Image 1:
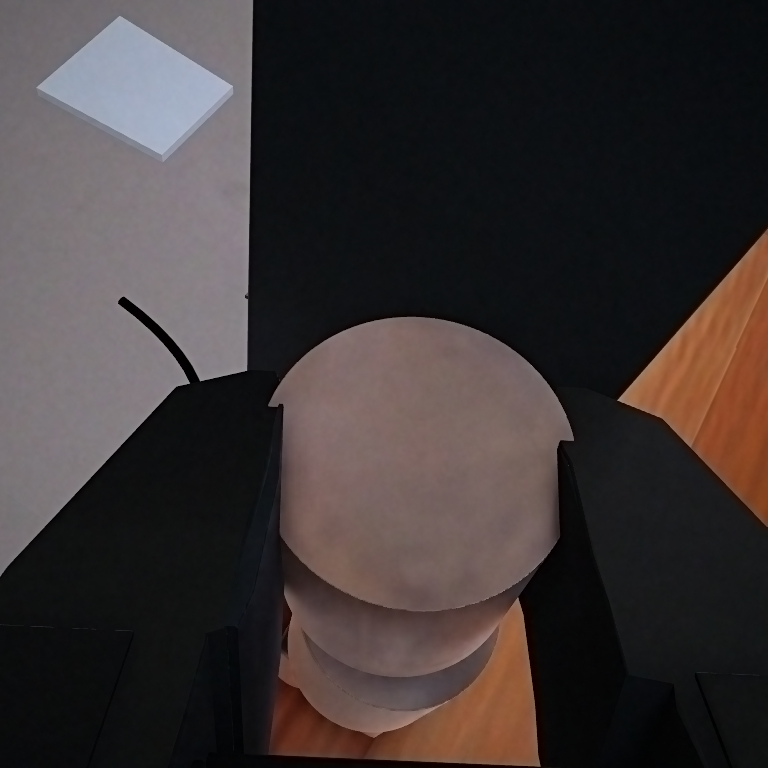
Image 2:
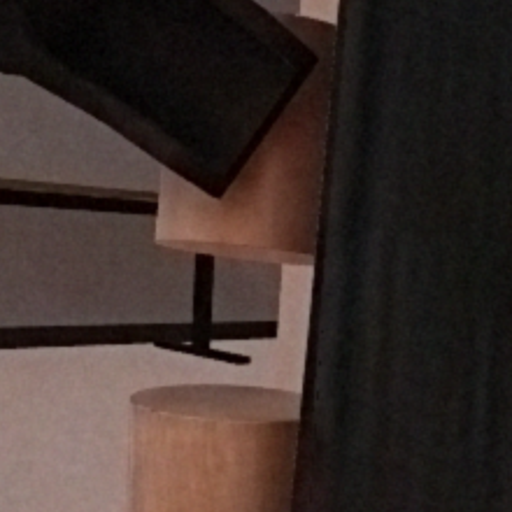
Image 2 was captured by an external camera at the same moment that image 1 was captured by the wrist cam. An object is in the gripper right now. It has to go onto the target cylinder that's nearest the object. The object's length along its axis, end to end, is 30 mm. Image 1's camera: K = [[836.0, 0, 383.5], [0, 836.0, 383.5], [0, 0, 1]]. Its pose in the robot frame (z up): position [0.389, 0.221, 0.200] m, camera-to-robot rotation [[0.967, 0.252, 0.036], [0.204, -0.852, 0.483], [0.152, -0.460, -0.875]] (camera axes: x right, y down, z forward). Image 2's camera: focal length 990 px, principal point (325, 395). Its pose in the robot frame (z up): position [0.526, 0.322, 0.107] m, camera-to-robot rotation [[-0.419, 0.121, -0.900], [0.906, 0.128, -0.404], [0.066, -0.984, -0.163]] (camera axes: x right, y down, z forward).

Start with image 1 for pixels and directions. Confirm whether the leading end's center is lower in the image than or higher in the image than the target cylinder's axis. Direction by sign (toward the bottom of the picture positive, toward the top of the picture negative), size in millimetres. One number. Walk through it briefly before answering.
Leading end at (397, 553), target cylinder at (401, 602)
Gap along the axis ≈ 20.8 mm
Pushed straight on, it lands at (373, 594)
Its miss has a component of 6.5 px toward the top of the picture
Scale that way ≈ 7.06 px/mm
Offset = 6.5 / 7.06 = 0.9 mm
Answer: -0.9
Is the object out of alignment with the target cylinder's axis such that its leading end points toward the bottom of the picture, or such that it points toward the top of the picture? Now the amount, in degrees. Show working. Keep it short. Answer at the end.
Leading end at (397, 553)
20 mm back along its center line: (410, 491)
If it were straight, that would be at (431, 496)
The difference has a component of 4.3 px toward the top of the picture
At about 9.51 px/mm, that's 4.3 / 9.51 = 0.5 mm
Its upper end leans asin(0.5 / 20) = 1° that way, so its leading end points toward the bottom of the picture
Answer: Down, 1 deg
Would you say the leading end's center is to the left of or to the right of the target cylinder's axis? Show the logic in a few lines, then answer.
Leading end at (397, 553), target cylinder at (401, 602)
Gap along the axis ≈ 20.8 mm
Pushed straight on, it lands at (373, 594)
Its miss has a component of 27.9 px left
Scale that way ≈ 6.95 px/mm
Offset = 27.9 / 6.95 = 4.0 mm
Answer: Left
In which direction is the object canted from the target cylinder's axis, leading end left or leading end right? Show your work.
Leading end at (397, 553)
20 mm back along its center line: (410, 491)
If it were straight, that would be at (431, 496)
The difference has a component of 20.9 px left
At about 9.89 px/mm, that's 20.9 / 9.89 = 2.1 mm
Its upper end leans asin(2.1 / 20) = 6° that way, so its leading end points right
Answer: Right
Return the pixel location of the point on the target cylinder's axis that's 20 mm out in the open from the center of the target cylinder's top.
(429, 564)
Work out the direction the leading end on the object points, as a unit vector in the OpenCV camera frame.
[-0.05, 0.48, 0.87]
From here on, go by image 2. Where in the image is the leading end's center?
(255, 254)
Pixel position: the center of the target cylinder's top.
(232, 400)
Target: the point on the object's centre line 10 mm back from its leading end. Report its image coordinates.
(262, 184)
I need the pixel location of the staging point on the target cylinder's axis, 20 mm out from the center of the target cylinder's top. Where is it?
(240, 260)
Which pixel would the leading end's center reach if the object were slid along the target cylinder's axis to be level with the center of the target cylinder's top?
(247, 397)
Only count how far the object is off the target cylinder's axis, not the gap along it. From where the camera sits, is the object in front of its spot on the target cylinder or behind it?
behind
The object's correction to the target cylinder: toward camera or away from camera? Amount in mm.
Toward camera, 3.6 mm.
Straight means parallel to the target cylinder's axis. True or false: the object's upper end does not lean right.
false
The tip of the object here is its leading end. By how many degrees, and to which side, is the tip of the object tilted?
3° to the left
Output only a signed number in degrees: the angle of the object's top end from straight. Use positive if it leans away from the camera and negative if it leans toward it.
5
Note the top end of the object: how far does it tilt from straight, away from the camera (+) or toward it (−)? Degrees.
5°
